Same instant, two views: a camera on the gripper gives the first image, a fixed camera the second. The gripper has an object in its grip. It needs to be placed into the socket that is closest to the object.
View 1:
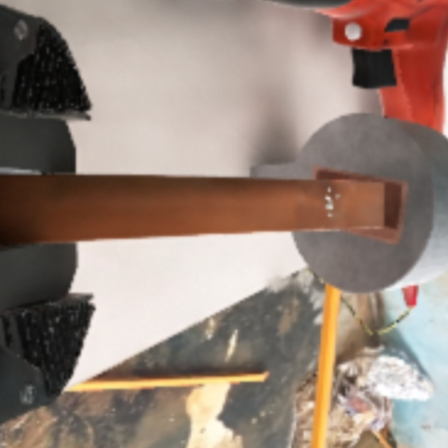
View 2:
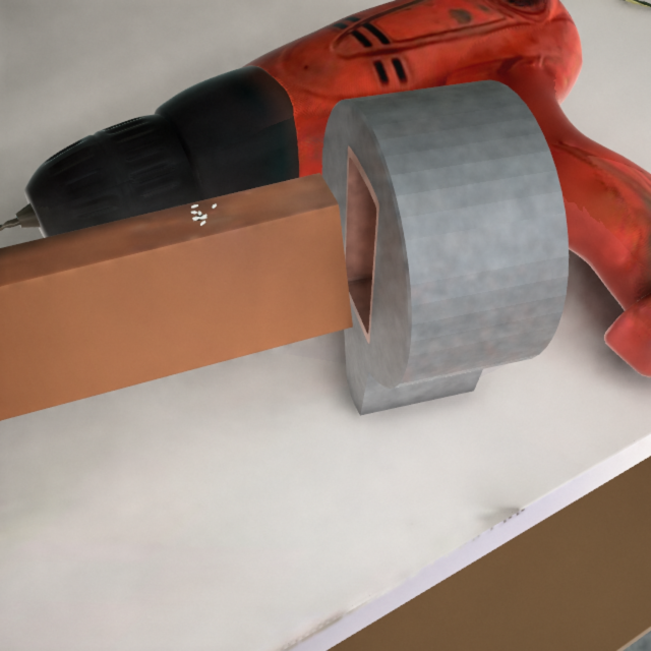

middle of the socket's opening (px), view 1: x=355, y=203
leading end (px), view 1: x=346, y=203
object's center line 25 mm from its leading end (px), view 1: x=305, y=203
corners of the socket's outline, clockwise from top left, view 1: x=317, y=169, x=403, y=184, x=395, y=241, x=310, y=220
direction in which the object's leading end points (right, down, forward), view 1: [0.73, -0.06, 0.68]
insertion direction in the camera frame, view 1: [0.67, -0.06, 0.74]
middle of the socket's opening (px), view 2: x=359, y=247
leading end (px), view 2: x=336, y=251
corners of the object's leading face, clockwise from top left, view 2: x=319, y=171, x=338, y=203, x=353, y=328, x=334, y=291
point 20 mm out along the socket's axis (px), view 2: x=287, y=260
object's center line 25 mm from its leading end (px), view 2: x=246, y=274
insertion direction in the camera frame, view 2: [0.96, -0.19, 0.19]
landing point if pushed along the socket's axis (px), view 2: x=359, y=247
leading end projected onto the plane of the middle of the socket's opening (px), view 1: x=355, y=203
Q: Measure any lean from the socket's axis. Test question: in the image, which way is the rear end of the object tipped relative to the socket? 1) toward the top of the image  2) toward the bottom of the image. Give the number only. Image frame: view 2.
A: 2
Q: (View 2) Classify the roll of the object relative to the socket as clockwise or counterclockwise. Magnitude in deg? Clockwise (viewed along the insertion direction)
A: counterclockwise, 8 degrees
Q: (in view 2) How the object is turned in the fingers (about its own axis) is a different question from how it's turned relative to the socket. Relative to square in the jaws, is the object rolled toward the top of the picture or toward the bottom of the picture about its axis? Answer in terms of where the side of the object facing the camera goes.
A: down
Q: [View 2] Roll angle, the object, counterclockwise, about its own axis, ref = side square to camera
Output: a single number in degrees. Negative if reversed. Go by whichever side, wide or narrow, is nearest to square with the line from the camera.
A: -34
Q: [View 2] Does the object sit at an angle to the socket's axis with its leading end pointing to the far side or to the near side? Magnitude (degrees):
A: near side, 3 degrees
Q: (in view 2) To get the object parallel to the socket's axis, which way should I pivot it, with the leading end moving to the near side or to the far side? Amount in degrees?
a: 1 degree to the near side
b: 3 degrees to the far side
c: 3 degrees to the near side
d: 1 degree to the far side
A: b
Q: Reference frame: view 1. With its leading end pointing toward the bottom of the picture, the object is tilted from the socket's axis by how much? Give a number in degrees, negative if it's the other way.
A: 0
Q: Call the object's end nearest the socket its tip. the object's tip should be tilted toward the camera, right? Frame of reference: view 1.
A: no
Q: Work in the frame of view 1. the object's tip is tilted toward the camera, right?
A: yes
